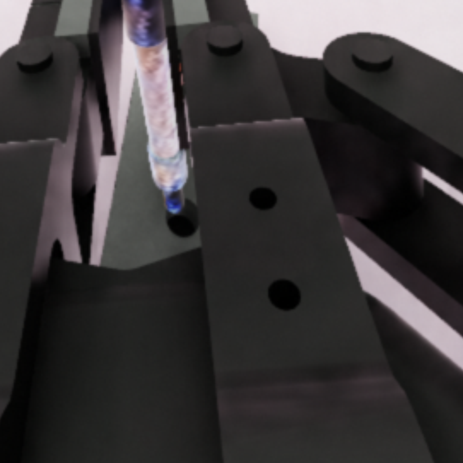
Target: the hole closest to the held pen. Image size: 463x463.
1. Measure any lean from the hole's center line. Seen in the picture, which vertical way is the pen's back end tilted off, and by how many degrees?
Up, 8°

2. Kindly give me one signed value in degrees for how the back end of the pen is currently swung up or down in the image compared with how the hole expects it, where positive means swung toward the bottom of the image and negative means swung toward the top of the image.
-8°

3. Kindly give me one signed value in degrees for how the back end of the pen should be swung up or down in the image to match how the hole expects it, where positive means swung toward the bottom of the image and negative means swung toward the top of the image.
+8°

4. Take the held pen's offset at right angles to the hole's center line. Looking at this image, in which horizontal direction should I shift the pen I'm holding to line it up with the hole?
To the right.

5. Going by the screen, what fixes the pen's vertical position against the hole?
Bring it lower

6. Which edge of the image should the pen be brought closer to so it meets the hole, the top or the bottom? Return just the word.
bottom

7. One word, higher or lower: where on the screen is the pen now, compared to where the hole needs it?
higher

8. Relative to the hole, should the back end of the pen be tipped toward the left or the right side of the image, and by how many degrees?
Toward the right side, 7 degrees
